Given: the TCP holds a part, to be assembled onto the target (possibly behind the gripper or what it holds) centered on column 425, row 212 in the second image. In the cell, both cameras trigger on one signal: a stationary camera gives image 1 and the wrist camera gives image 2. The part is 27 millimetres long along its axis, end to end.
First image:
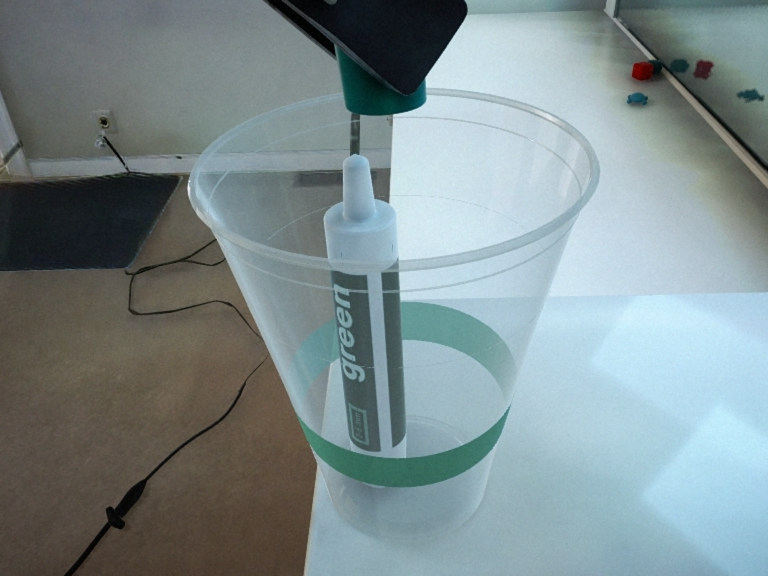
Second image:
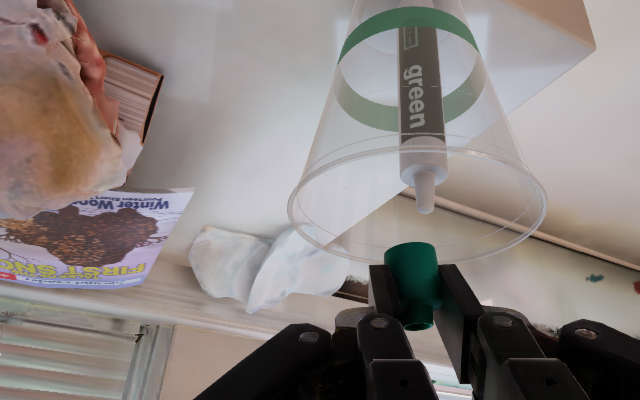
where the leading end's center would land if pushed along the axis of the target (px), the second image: [408, 219]
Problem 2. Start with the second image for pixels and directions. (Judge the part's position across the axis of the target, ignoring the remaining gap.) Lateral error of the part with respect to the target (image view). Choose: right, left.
Left
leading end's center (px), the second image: [409, 251]
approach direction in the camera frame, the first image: [0.05, 0.82, 0.58]
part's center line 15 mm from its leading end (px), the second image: [413, 291]
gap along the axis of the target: 0.0127 m
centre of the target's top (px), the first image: [355, 156]
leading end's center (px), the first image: [385, 104]
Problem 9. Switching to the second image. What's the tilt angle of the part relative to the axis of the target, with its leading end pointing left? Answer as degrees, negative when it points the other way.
4.4
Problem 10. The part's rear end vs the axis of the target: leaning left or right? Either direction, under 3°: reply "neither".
right
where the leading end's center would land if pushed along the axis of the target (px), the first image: [388, 158]
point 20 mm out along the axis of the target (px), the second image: [428, 265]
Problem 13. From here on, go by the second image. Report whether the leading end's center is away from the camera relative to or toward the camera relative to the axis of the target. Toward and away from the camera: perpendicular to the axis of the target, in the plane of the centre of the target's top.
away
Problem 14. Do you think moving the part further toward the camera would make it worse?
No
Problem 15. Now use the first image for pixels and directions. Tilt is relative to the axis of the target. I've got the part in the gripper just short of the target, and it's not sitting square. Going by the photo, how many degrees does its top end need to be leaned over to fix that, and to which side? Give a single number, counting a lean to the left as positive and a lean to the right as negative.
-3.5°
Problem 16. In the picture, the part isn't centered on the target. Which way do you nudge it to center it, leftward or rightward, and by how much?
Leftward, 7.6 mm
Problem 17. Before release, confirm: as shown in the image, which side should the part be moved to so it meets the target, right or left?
Left
